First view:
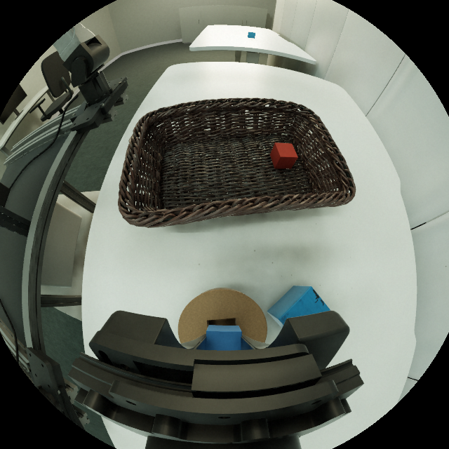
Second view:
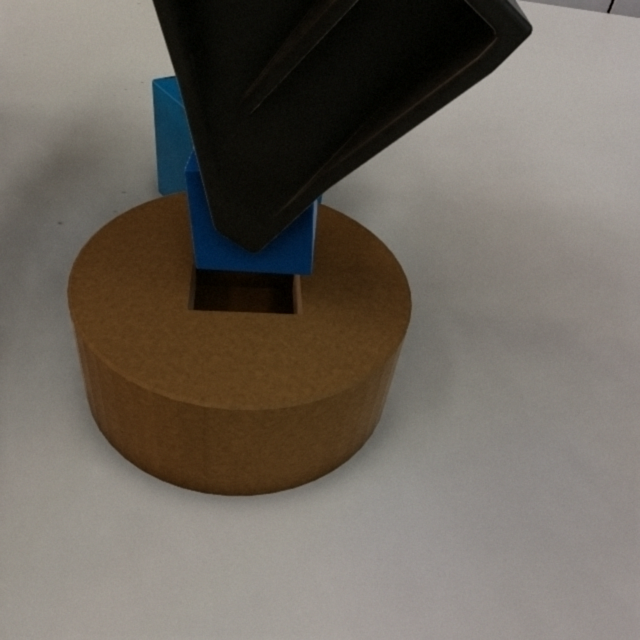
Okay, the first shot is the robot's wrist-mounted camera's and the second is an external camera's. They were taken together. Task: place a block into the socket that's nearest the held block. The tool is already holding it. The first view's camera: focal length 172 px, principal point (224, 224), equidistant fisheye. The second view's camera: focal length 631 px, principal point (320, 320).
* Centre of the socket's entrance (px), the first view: (222, 332)
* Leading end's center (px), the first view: (223, 339)
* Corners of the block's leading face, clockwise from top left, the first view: (208, 324), (238, 325), (237, 352), (208, 351)
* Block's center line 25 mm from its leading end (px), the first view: (223, 346)
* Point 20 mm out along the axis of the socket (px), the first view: (222, 338)
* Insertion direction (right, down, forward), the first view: [-0.02, 0.31, 0.95]
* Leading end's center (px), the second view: (260, 239)
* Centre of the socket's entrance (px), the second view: (246, 275)
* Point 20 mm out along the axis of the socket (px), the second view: (249, 216)
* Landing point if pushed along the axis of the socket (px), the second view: (257, 275)
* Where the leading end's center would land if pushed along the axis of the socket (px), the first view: (223, 335)

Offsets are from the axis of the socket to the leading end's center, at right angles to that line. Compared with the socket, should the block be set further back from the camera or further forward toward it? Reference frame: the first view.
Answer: Further forward

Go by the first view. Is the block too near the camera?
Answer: No

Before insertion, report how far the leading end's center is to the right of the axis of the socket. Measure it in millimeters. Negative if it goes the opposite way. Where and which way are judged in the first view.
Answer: 0.5

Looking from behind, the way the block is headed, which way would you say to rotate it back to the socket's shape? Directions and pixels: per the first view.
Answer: Counterclockwise.

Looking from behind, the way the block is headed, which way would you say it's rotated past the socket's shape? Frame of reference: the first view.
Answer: Clockwise.

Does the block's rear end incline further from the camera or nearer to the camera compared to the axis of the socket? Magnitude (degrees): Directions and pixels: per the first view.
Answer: Nearer, 5°

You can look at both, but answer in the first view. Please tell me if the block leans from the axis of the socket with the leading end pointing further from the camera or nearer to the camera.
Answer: Further
